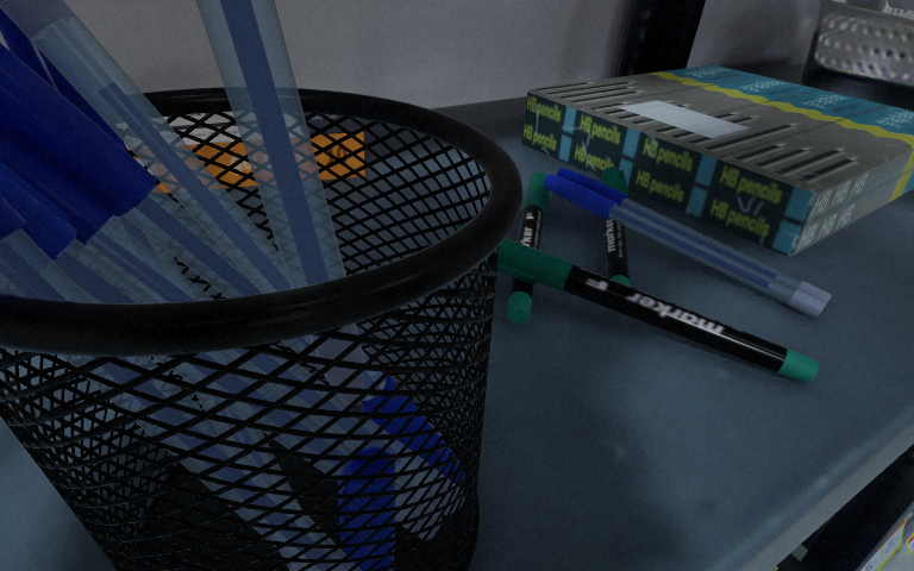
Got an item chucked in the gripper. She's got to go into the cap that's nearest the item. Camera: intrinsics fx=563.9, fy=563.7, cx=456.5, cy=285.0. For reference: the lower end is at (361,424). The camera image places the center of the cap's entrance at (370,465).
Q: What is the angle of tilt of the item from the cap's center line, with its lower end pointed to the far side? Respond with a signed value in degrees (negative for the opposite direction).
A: 1
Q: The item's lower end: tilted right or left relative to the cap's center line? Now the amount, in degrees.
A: 10 degrees right
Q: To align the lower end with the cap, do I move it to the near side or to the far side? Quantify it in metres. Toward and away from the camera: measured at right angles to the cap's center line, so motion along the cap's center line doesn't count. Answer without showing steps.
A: 0.005 m to the far side
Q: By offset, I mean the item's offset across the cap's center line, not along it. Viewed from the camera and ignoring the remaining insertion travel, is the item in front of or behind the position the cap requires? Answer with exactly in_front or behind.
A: in_front
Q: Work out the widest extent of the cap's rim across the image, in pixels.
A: 40
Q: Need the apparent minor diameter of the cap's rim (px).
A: 31
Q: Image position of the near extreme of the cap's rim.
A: (371,481)
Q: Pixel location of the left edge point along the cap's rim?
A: (349,466)
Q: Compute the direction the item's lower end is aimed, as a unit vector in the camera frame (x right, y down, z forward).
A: [0.10, 0.82, 0.56]
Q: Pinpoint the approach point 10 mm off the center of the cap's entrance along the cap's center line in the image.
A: (369,427)
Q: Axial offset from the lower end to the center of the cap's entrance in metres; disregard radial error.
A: 0.016 m
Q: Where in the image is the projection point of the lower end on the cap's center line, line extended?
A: (368,403)
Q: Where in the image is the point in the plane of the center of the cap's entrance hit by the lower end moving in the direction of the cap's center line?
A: (363,487)
